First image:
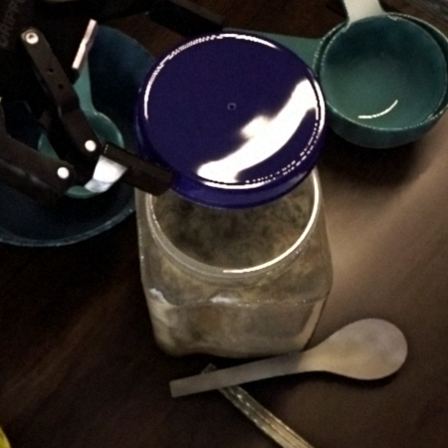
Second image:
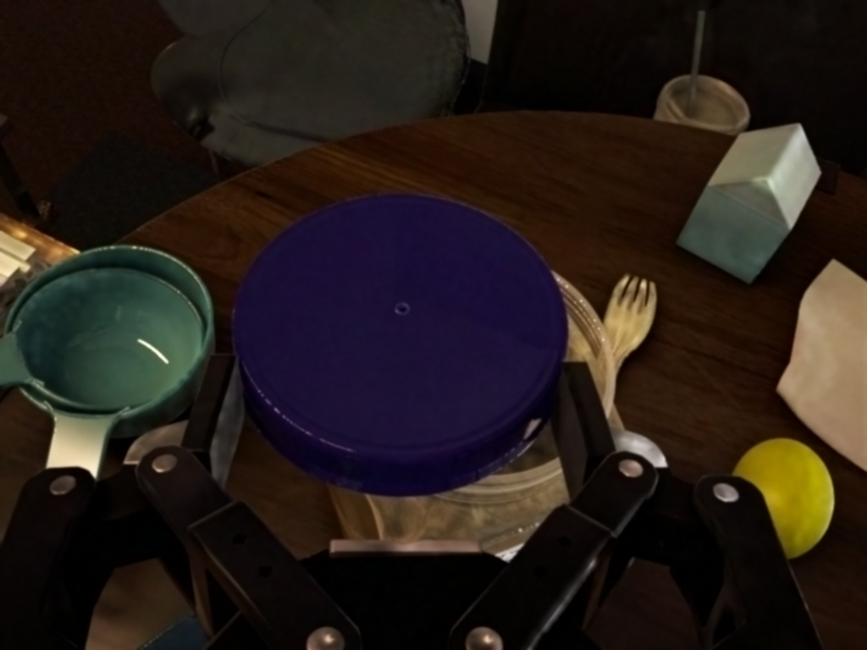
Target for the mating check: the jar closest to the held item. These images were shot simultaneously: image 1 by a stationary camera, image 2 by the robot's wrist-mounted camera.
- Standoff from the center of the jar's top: 21.1 mm
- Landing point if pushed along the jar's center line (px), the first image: (227, 143)
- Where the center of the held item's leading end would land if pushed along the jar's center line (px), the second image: (398, 377)

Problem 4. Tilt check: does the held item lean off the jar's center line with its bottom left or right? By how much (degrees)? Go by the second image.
Right, 2 degrees
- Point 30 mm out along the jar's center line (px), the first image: (232, 165)
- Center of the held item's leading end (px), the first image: (227, 123)
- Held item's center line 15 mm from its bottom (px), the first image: (231, 108)
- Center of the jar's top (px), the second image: (481, 354)
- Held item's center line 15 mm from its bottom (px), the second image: (402, 313)
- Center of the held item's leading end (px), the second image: (401, 344)

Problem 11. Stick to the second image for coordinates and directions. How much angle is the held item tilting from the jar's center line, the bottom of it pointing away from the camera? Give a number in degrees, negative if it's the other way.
-5

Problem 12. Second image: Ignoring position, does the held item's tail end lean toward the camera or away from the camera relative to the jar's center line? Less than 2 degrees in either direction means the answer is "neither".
Away
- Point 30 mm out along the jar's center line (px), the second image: (495, 303)

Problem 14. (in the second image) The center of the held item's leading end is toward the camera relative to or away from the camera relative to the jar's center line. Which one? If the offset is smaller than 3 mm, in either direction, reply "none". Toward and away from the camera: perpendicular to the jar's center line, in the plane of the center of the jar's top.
Toward

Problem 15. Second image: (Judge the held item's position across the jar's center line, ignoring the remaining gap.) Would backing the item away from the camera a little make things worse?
No
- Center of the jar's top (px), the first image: (231, 191)
